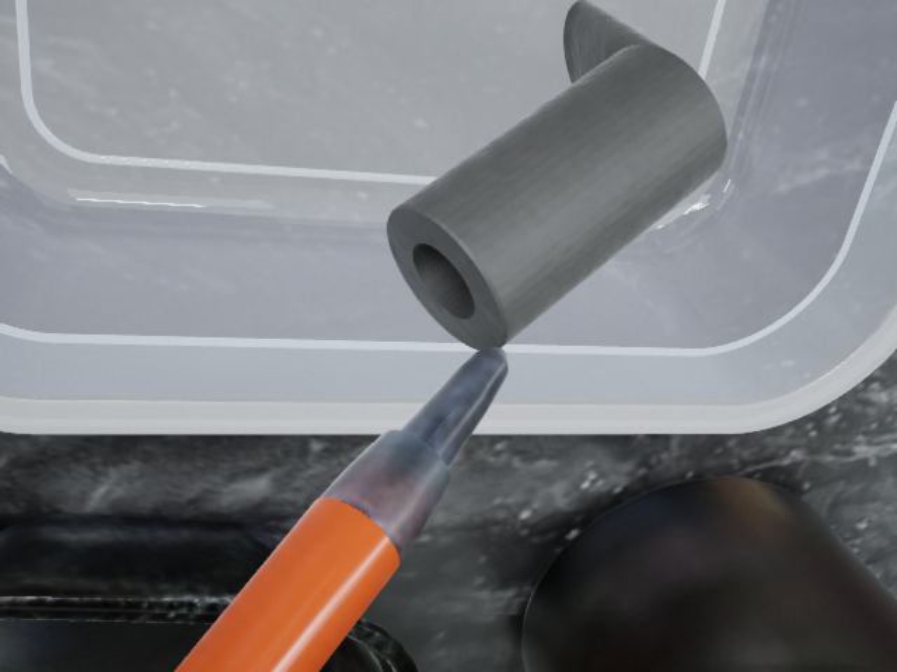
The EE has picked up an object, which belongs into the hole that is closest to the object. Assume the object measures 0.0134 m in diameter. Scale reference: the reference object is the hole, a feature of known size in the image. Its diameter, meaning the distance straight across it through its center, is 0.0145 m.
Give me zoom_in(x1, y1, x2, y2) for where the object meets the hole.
zoom_in(230, 152, 750, 672)
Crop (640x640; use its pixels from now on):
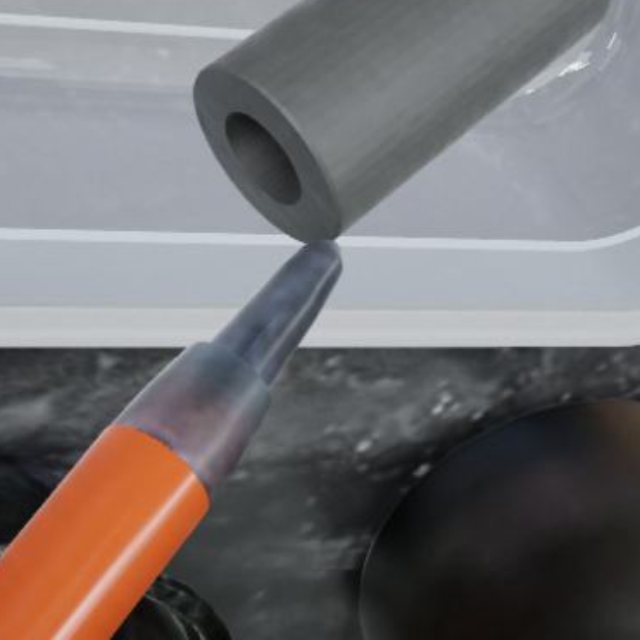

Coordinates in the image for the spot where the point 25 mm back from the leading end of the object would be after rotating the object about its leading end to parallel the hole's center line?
(174, 375)

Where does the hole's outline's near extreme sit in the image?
(279, 143)

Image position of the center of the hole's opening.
(262, 159)

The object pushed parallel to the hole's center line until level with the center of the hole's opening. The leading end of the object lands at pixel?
(356, 227)

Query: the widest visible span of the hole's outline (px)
113

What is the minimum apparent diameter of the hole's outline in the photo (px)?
44

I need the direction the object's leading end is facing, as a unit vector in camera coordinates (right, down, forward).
[0.53, -0.63, 0.57]

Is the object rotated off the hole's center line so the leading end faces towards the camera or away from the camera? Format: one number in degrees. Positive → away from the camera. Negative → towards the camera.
14

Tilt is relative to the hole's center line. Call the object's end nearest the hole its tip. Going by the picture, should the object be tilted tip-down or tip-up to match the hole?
tip-down

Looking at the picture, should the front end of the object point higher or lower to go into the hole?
lower

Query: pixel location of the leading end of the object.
(333, 246)

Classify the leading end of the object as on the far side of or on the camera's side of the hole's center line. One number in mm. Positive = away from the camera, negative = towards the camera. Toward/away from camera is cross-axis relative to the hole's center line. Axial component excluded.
-10.1

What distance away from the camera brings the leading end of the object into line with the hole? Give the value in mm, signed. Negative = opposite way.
10.1

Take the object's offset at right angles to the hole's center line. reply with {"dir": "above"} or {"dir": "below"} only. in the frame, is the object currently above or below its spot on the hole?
{"dir": "below"}

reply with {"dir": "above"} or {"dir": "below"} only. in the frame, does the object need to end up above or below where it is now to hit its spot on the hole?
{"dir": "above"}
